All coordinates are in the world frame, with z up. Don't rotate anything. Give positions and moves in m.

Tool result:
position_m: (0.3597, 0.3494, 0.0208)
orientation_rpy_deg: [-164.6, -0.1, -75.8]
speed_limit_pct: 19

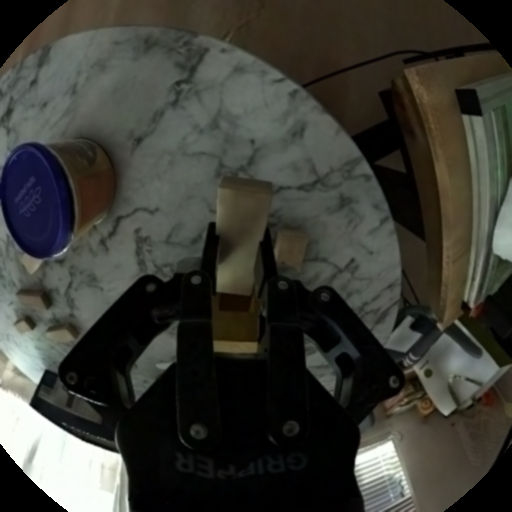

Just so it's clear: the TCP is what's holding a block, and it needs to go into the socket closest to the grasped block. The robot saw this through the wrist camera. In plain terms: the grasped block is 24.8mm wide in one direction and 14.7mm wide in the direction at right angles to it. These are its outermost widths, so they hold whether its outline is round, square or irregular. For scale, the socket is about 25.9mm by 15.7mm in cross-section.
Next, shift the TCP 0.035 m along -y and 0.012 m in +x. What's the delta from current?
(0.0120, -0.0350, 0.0000)
